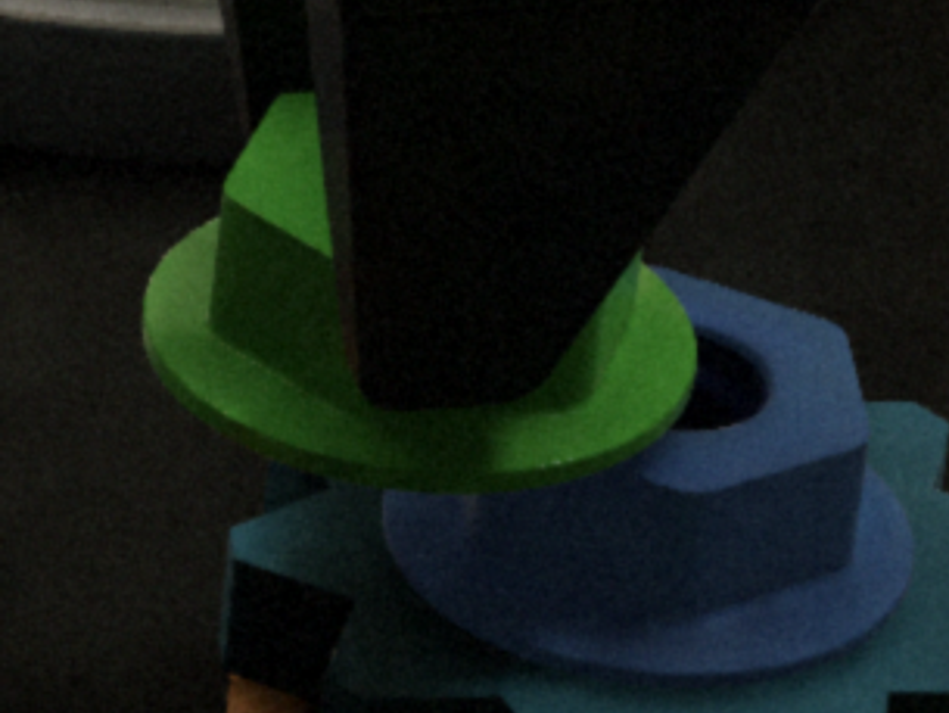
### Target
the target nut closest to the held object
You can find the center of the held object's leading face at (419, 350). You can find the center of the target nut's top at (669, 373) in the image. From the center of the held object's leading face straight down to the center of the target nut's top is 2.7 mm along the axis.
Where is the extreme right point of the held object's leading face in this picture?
(693, 383)
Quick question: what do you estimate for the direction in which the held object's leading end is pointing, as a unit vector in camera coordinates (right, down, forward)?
[-0.16, 0.88, 0.44]
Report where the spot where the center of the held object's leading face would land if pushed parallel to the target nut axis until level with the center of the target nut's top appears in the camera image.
(415, 387)
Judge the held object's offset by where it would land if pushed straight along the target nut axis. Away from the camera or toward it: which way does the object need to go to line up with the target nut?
away
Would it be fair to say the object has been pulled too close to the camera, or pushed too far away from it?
pulled
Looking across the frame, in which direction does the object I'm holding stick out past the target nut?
To the left.
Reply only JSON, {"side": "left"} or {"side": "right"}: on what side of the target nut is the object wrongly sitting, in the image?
{"side": "left"}
